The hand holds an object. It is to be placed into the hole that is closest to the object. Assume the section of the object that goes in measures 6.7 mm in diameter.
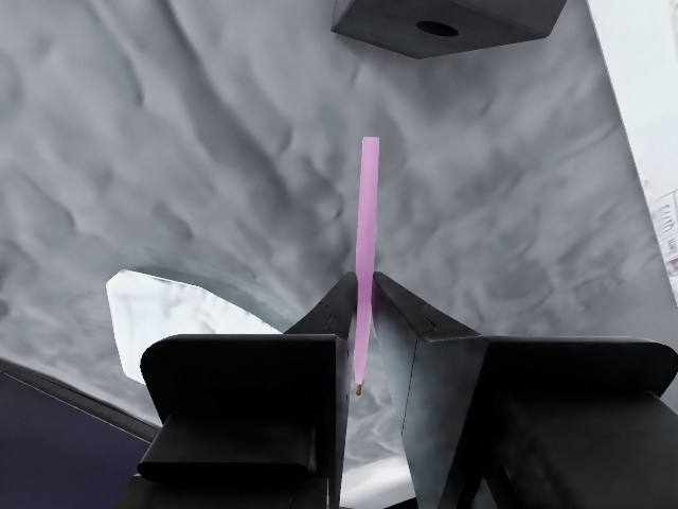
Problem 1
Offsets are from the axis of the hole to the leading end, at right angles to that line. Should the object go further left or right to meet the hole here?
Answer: right
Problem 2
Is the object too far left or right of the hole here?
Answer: left
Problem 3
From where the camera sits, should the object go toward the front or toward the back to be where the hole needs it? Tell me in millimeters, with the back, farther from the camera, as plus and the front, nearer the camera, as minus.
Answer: +2.2 mm
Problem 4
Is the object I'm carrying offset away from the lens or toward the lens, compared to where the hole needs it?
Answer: It's offset toward the lens.
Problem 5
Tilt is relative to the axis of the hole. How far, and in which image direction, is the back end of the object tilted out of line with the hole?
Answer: 14° to the right
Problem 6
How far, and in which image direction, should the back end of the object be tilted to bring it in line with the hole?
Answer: 14° to the left
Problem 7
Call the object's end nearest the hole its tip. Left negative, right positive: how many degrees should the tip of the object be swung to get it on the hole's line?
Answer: 14°
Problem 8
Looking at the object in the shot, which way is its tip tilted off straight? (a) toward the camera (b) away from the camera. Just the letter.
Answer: b
